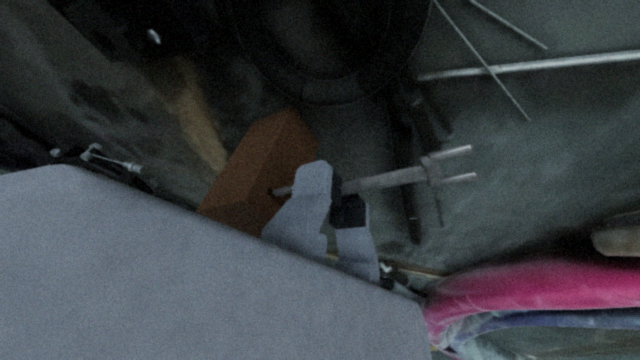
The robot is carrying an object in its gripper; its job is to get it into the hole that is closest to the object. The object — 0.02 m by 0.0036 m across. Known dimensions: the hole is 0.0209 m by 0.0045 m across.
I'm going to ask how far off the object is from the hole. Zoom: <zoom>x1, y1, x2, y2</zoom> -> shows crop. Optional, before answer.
<zoom>230, 130, 380, 280</zoom>
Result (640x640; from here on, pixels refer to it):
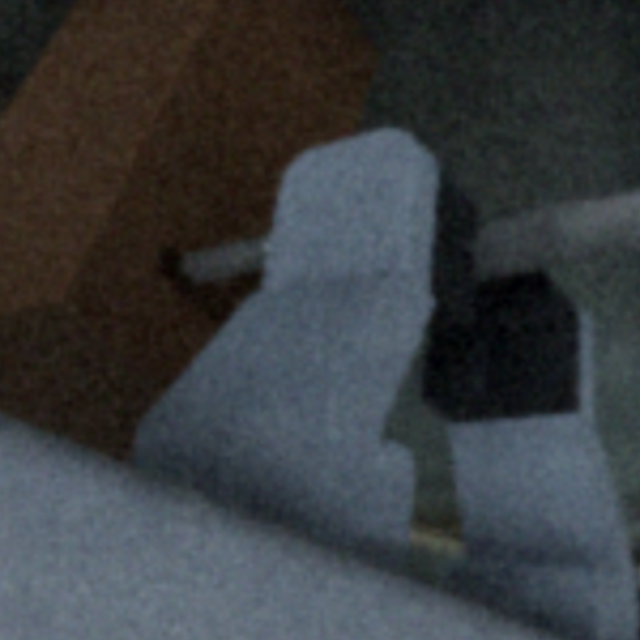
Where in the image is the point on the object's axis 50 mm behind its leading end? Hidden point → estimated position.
(540, 238)
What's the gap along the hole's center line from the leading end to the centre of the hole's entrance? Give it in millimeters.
1 mm
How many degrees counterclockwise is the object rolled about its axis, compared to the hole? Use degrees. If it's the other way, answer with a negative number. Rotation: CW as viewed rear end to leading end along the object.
-2.5
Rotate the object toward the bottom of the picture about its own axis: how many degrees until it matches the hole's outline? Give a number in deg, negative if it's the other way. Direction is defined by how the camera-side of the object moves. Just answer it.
2.5
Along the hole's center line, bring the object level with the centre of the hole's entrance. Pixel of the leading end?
(214, 303)
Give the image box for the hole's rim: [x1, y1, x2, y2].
[156, 248, 250, 345]
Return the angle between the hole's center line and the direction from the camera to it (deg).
48.4°
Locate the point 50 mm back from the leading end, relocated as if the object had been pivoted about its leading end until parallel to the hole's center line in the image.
(538, 239)
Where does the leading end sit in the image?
(218, 302)
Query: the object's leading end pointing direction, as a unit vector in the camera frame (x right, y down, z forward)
[-0.84, 0.20, 0.50]
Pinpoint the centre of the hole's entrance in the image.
(205, 298)
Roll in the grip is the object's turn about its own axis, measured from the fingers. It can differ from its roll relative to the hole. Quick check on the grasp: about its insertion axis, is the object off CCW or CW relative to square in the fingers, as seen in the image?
CW
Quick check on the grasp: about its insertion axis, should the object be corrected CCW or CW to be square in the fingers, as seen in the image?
CCW
